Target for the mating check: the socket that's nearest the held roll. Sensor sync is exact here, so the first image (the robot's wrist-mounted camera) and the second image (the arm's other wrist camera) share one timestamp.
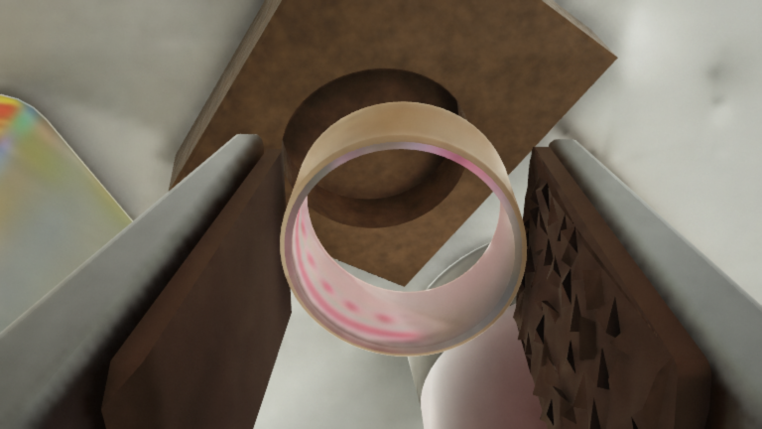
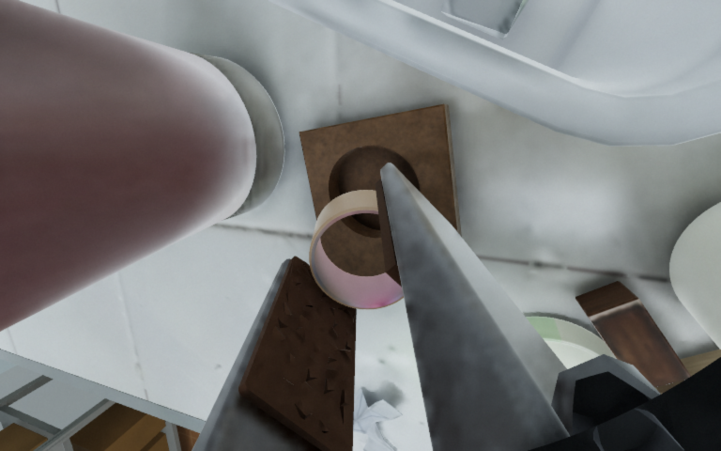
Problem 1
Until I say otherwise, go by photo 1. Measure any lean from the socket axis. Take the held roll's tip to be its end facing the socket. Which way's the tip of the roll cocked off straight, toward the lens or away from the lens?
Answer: Away
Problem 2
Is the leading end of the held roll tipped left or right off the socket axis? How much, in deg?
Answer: right, 7°
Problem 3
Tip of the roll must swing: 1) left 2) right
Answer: 1
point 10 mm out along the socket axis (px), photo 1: (384,187)
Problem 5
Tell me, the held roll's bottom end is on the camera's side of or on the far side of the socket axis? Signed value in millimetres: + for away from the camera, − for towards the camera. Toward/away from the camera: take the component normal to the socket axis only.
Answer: -10.6
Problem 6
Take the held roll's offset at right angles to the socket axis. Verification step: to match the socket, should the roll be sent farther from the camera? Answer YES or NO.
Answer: YES
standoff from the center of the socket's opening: 29.6 mm
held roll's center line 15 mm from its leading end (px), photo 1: (400,253)
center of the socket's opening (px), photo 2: (372,192)
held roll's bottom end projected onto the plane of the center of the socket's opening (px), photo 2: (390,212)
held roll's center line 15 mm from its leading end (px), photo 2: (366,258)
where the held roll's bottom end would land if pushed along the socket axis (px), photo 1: (375,107)
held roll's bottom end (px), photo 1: (402,208)
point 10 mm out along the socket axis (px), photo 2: (363,197)
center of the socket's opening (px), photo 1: (376,156)
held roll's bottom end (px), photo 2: (366,236)
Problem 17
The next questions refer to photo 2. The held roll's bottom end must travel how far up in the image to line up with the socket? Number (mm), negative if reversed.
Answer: 7.6
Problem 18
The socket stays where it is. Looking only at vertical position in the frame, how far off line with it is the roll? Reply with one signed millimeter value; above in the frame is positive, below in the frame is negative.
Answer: -7.6 mm
